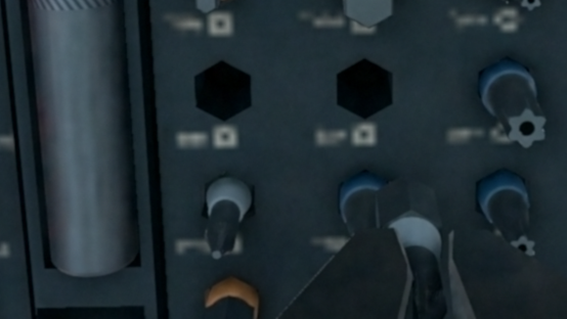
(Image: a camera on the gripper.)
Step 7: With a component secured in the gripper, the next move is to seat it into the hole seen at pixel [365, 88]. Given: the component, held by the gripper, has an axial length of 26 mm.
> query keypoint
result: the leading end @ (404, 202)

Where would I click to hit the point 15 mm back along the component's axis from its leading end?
(415, 269)
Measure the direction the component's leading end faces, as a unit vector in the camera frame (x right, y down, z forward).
[-0.02, -0.27, 0.96]
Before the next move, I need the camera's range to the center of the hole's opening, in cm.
13.5 cm
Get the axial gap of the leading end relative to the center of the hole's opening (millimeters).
19.2
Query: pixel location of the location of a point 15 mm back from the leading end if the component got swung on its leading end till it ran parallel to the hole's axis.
(415, 268)
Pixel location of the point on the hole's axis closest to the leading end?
(371, 145)
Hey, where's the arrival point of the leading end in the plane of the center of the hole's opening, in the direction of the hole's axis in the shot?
(393, 139)
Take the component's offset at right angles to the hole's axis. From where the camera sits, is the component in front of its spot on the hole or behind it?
behind
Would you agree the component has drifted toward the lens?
No
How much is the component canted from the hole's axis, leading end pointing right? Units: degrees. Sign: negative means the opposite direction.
0
